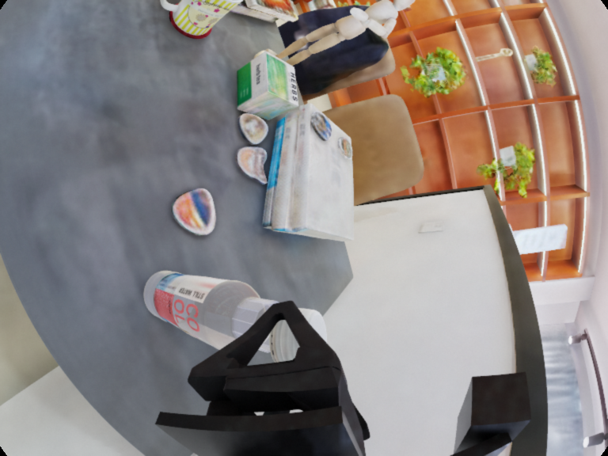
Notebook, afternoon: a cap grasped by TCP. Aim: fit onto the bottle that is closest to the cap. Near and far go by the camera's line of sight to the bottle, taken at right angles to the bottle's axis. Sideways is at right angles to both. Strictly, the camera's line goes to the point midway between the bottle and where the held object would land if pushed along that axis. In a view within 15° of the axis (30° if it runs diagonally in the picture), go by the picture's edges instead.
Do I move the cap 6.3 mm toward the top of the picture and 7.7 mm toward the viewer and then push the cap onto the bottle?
No. Swing the cap's tail end 11 degrees toward the bottom of the picture and 13 degrees toward the viewer, pivoting on its leading end. Then make that move, and guide it straight on.
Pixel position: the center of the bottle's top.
(272, 327)
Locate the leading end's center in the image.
(283, 339)
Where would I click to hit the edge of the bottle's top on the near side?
(252, 321)
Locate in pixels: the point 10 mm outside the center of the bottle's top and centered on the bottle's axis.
(283, 329)
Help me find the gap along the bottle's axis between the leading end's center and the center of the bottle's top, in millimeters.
5.7 mm
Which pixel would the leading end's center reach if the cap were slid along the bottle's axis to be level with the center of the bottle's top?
(277, 337)
